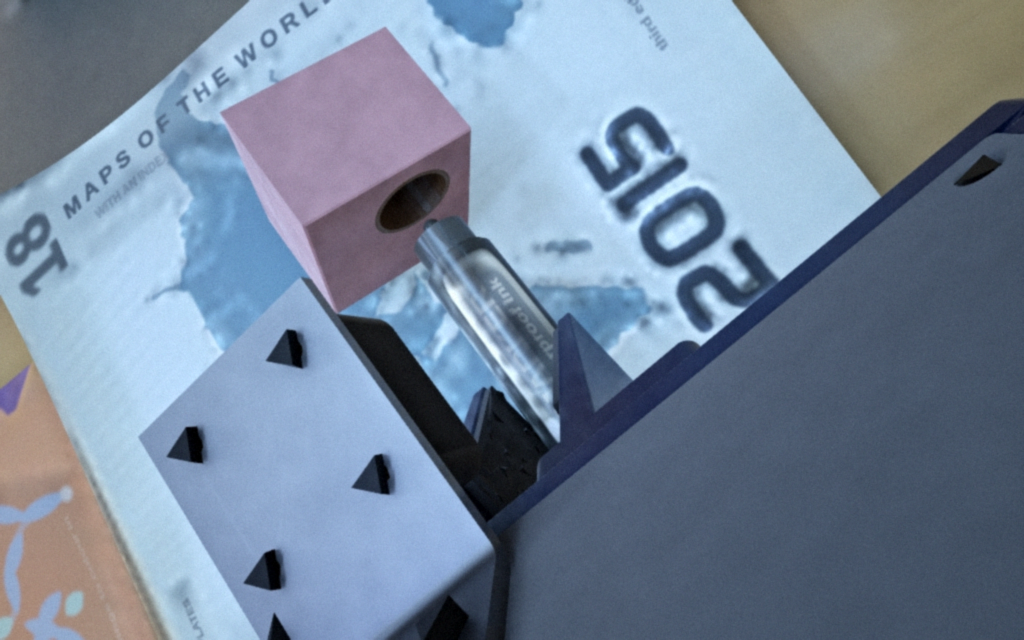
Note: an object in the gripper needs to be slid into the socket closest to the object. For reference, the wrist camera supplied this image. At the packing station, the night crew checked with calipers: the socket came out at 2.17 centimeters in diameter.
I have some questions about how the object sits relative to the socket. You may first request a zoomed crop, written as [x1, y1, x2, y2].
[300, 150, 660, 510]
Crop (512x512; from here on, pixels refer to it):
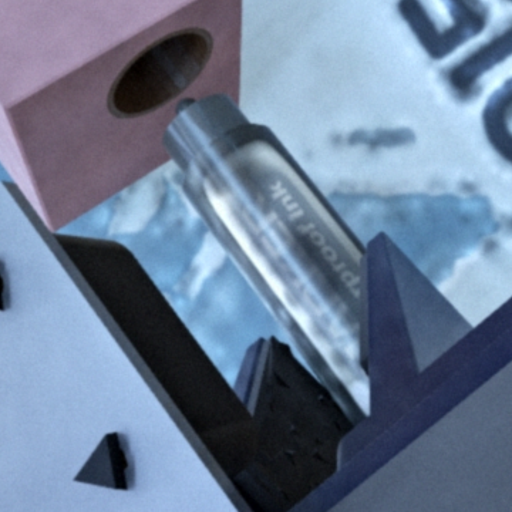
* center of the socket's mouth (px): (161, 74)
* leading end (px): (181, 101)
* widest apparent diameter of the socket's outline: 112 px
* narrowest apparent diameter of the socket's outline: 51 px
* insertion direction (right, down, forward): [-0.60, -0.76, 0.26]
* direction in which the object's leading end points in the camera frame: [-0.58, -0.75, 0.31]
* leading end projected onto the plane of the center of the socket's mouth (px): (160, 75)
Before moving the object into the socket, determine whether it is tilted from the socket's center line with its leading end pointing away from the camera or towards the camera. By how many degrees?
away, 3°
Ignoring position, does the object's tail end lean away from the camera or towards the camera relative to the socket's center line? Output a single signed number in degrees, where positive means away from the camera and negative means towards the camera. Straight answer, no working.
-3
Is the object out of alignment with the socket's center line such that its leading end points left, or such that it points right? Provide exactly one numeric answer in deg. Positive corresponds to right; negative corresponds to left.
1
